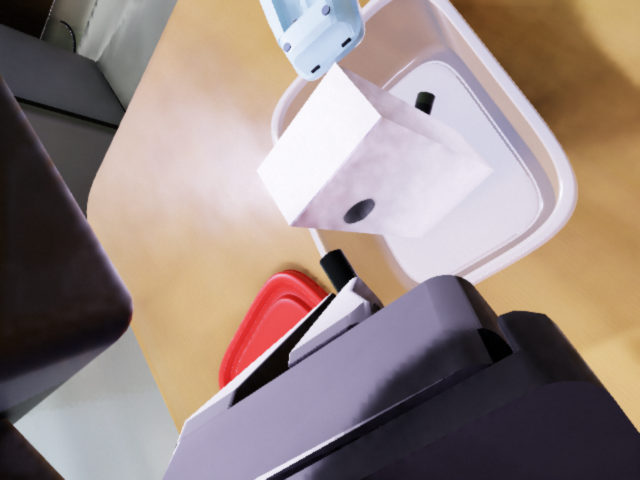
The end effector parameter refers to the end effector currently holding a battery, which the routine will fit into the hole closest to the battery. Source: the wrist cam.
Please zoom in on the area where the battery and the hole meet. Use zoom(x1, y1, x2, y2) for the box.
zoom(210, 130, 430, 350)
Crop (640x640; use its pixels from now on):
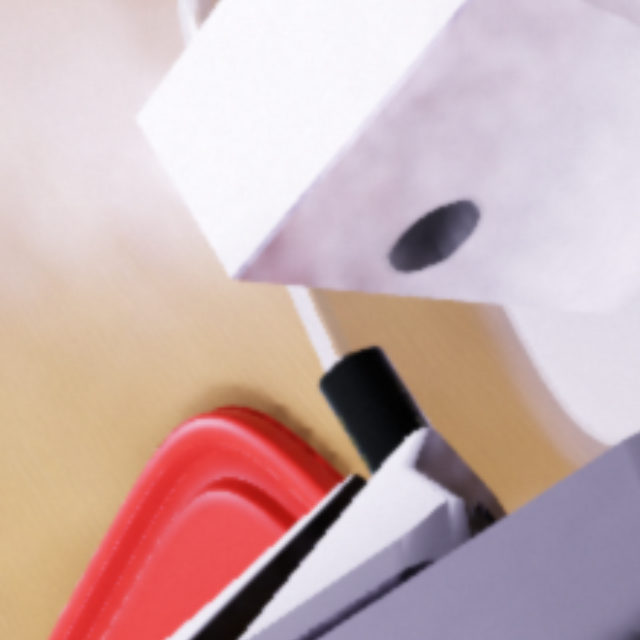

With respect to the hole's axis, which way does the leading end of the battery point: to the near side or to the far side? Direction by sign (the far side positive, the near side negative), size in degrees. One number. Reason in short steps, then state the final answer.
If it were straight, the battery would be seen about 66° from end-on
It's seen about 73° from end-on
Its tail end leans 73 - 66 = 7° to the far side, so its leading end points to the near side
Answer: -7

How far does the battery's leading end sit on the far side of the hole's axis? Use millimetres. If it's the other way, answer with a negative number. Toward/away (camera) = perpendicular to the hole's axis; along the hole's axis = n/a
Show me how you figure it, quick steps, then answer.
Leading end at x=344, y=358, hole at x=434, y=238
Gap along the axis ≈ 11.3 mm
Pushed straight in, it lands at x=305, y=296
Its miss has a component of 23.8 px to the near side
Scale that way ≈ 3.22 px/mm
Offset = 23.8 / 3.22 = 7.4 mm
Answer: -7.4
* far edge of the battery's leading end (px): x=351, y=366
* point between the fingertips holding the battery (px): x=417, y=489
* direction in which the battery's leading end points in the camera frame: [-0.50, -0.80, 0.32]
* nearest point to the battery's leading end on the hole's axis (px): x=476, y=297
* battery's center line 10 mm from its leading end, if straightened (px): x=380, y=416
